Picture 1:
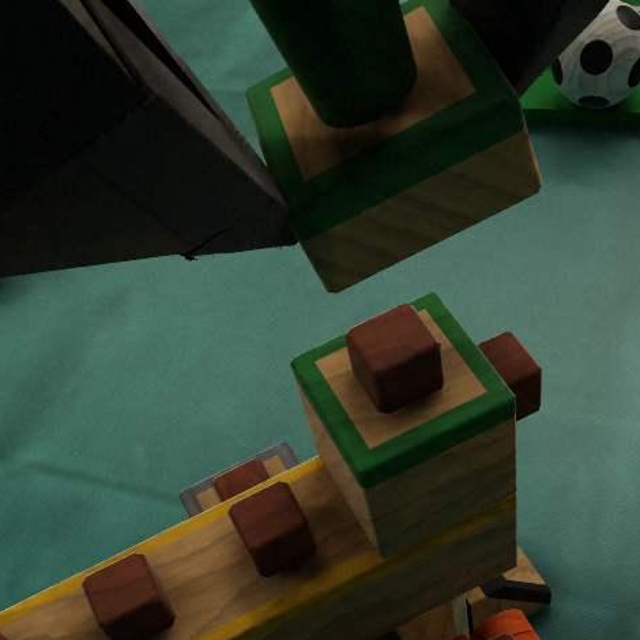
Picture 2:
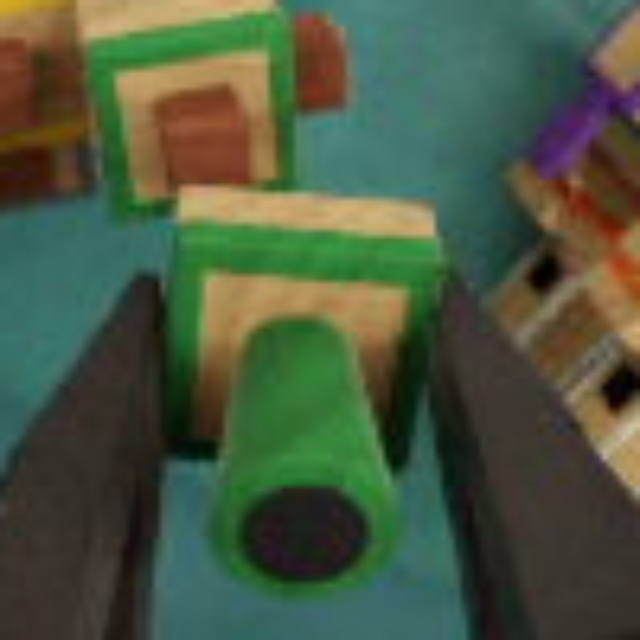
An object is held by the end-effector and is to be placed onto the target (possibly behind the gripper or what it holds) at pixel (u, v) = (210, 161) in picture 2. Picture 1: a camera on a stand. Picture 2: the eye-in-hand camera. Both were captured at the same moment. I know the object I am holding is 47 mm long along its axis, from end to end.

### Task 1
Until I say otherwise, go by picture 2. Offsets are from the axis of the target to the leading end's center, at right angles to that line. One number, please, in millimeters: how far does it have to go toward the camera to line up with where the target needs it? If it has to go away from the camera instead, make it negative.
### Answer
+4.4 mm

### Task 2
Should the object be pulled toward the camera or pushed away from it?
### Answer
pulled

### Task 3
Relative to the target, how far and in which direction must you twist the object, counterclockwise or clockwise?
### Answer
Twist it 11° counterclockwise.

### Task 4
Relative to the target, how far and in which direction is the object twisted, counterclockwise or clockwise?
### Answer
It's twisted 11° clockwise.

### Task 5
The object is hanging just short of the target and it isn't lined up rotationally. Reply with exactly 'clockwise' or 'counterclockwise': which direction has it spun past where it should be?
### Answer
clockwise

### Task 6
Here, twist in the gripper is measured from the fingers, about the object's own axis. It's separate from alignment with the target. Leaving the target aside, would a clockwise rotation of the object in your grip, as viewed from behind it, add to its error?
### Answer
Yes

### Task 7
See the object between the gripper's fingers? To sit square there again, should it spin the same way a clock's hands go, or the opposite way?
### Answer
It should spin the opposite way to a clock's hands, by 9°.

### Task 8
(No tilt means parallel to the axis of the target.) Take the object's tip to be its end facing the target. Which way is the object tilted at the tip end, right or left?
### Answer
Right

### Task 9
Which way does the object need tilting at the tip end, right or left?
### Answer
Left

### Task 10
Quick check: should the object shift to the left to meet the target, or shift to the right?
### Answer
It should shift to the left.

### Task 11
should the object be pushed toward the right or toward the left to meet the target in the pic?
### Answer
toward the left

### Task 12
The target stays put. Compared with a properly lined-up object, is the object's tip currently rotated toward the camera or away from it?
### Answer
The tip is rotated 10° away from the camera.

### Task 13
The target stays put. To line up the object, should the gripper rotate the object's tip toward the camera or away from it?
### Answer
Rotate the tip 10° toward the camera.
